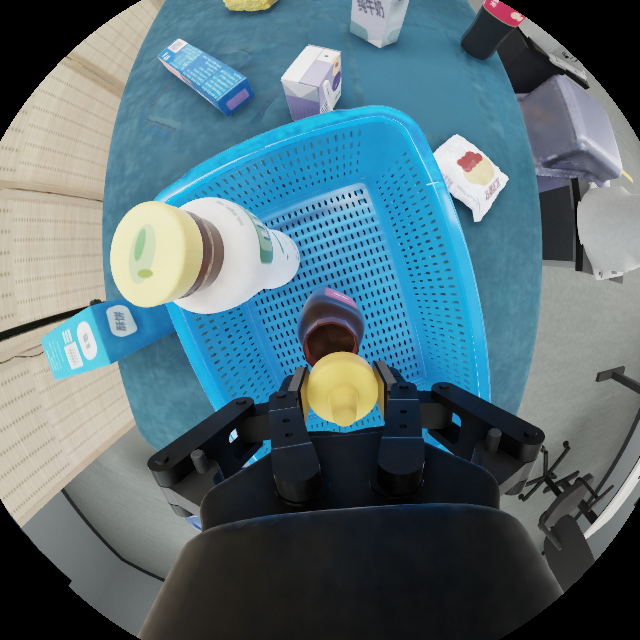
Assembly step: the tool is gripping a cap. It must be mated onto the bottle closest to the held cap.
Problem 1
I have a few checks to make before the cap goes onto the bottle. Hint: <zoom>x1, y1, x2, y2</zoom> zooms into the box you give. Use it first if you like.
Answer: <zoom>270, 270, 430, 430</zoom>
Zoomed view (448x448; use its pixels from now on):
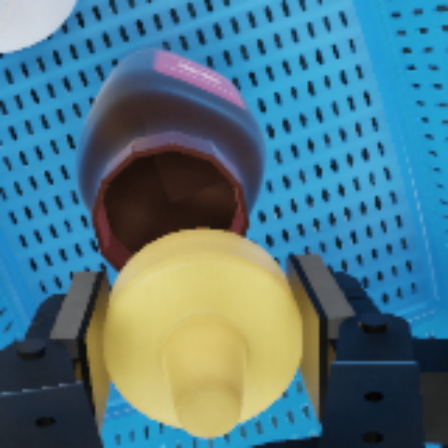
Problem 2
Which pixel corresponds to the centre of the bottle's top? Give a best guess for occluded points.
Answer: (170, 221)
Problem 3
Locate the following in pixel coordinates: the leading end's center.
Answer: (201, 315)
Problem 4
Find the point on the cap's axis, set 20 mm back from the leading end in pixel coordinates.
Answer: (204, 359)
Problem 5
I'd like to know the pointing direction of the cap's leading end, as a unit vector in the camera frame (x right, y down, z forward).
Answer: [0.04, -0.20, 0.98]
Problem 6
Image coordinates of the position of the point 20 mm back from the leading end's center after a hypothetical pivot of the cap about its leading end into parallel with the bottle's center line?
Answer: (204, 360)
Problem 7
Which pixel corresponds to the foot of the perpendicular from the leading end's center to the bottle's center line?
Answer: (170, 232)
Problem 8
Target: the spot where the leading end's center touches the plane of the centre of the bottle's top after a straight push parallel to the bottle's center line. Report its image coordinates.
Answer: (199, 301)
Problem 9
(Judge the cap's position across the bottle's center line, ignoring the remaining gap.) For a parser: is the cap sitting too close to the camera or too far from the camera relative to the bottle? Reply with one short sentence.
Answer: It is too far from the camera.
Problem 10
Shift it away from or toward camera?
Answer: Toward
